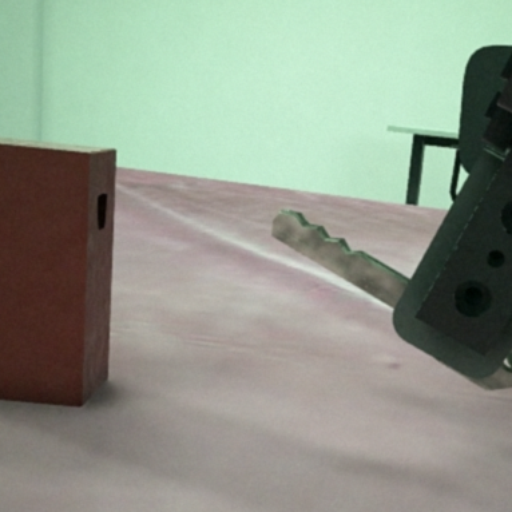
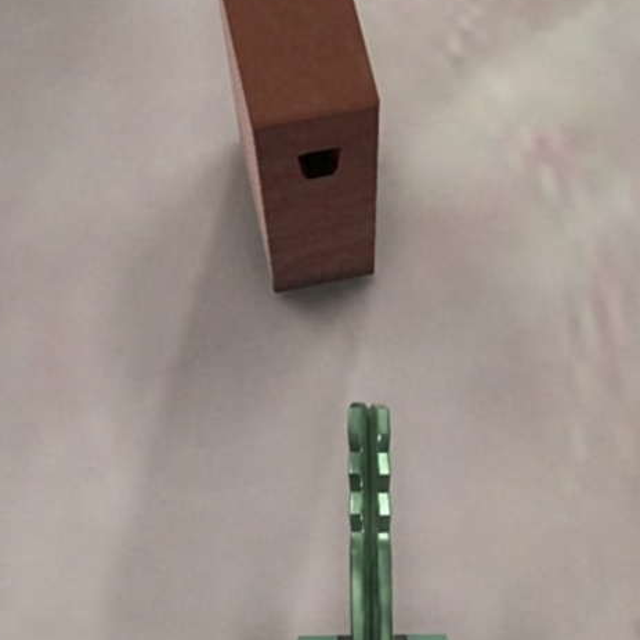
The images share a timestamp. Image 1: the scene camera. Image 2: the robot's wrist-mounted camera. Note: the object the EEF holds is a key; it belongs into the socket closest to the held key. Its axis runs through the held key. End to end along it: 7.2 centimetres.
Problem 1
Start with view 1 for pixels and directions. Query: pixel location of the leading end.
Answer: [275, 219]
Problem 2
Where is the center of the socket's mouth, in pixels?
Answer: [102, 211]
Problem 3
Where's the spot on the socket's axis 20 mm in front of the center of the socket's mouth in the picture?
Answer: [201, 221]
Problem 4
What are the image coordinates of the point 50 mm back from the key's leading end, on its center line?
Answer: [494, 348]
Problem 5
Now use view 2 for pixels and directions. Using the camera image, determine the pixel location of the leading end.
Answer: [368, 402]
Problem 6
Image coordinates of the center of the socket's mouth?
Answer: [319, 164]
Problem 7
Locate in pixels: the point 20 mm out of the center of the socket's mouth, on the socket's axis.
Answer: [351, 298]
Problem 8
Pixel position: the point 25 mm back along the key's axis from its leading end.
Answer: [370, 600]
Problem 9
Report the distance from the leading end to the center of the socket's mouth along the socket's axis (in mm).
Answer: 34.9 mm
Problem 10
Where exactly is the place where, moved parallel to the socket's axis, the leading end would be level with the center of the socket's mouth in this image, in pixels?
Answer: [310, 158]
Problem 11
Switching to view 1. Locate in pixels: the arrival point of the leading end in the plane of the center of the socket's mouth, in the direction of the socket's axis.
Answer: [100, 202]
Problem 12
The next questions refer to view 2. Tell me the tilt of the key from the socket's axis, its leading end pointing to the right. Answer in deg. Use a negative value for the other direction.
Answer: +13
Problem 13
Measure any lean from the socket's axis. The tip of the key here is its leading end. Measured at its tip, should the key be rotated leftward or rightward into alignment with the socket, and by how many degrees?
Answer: Leftward, 13°
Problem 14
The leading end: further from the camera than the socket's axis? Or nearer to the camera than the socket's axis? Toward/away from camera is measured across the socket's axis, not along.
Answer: Nearer
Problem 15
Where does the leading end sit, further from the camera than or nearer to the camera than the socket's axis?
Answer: Nearer
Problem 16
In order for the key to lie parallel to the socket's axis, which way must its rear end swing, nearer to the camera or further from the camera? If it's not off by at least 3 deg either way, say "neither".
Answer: Nearer
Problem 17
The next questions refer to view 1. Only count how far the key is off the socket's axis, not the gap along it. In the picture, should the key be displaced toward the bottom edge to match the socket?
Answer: Yes
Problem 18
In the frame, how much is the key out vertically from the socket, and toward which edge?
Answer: 1.8 mm, toward the top edge
